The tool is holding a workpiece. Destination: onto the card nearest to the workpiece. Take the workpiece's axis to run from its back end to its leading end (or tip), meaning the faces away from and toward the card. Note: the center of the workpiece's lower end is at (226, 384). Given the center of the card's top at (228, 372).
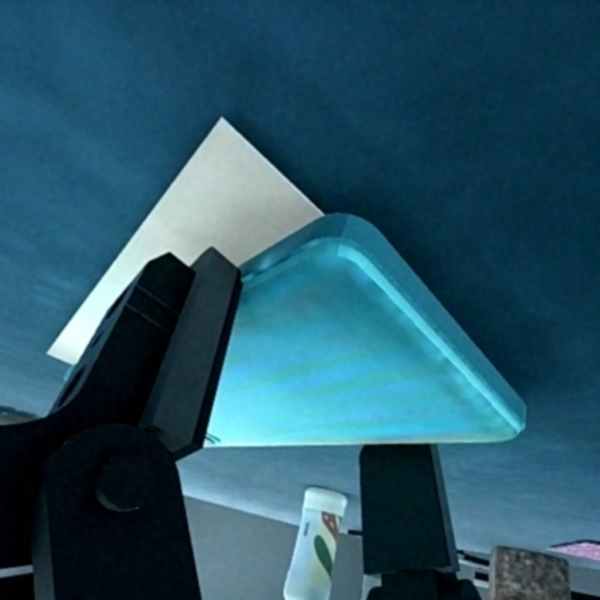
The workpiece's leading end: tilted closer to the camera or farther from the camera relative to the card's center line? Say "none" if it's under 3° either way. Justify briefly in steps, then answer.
Leading end at (226, 384)
10 mm back along its center line: (215, 410)
If it were straight, that would be at (217, 411)
The difference has a component of 0.1 px closer to the camera
At about 0.85 px/mm, that's 0.1 / 0.85 = 0.1 mm
Its back end leans asin(0.1 / 10) = 1° that way, so its leading end points farther from the camera
Answer: none
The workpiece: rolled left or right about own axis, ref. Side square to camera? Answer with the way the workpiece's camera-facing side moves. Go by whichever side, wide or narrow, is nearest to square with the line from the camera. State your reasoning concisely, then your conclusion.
Across its leading end, its midline runs from (123, 321) to (300, 429)
Square to the camera, that would run from (118, 340) to (323, 423)
So it's rolled about 25° right
Answer: Right
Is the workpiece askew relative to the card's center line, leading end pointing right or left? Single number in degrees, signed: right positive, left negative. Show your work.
Leading end at (226, 384)
10 mm back along its center line: (215, 410)
If it were straight, that would be at (217, 411)
The difference has a component of 2.0 px left
At about 3.17 px/mm, that's 2.0 / 3.17 = 0.6 mm
Its back end leans asin(0.6 / 10) = 3° that way, so its leading end points right
Answer: 3
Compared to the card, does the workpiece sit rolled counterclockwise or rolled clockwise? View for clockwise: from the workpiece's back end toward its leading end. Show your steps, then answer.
Across its leading end, its midline runs from (123, 321) to (300, 429)
Matched to the card, that would run from (122, 322) to (302, 428)
So it's rolled about 2° clockwise
Answer: Clockwise
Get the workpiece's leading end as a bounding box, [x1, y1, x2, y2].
[70, 210, 515, 434]
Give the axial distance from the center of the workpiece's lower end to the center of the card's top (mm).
4.2
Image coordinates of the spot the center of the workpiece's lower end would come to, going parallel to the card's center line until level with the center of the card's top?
(230, 373)
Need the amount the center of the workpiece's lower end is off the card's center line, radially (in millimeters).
0.7
